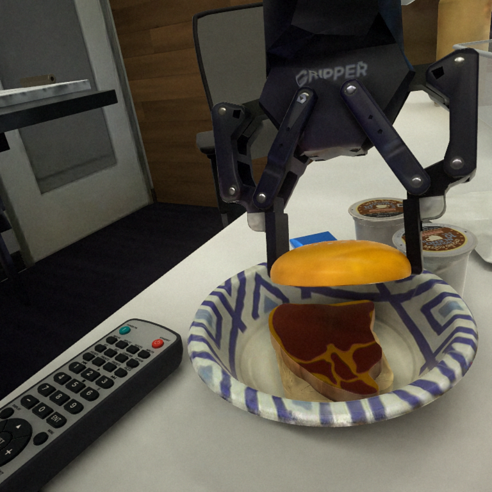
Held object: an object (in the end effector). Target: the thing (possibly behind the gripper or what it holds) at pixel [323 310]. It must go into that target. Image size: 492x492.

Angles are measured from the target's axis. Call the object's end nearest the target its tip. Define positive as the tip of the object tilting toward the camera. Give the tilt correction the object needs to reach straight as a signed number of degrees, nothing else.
-23.9
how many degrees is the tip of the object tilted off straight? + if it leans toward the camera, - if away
+23.9°
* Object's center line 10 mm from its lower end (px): (337, 259)
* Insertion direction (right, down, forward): [0.14, 0.90, 0.42]
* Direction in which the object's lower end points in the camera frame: [0.07, 1.00, 0.03]
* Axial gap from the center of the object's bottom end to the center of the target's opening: 20.0 mm
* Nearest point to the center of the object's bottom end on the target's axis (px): (320, 278)
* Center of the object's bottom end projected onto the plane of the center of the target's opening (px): (340, 310)
